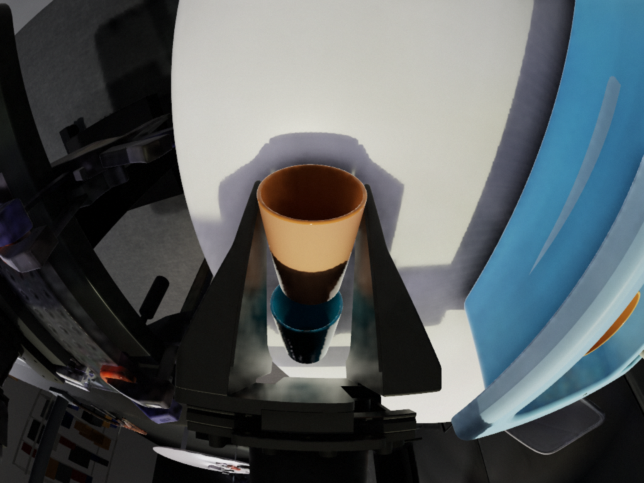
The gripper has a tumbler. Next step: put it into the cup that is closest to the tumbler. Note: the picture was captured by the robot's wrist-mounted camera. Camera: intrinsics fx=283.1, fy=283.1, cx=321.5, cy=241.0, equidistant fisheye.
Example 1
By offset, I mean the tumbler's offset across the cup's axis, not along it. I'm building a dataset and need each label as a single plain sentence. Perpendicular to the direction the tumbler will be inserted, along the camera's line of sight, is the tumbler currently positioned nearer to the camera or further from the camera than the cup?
It is positioned nearer to the camera.
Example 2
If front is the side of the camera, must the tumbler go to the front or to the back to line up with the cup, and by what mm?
To the back, 3.8 mm.
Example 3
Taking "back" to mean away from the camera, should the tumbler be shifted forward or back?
back
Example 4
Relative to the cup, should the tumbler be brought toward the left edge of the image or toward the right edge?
It should be brought toward the left edge.
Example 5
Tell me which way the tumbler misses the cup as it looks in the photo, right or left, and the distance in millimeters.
Right, 1.9 millimeters
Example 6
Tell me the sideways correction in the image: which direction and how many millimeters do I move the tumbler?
Left, 1.9 mm
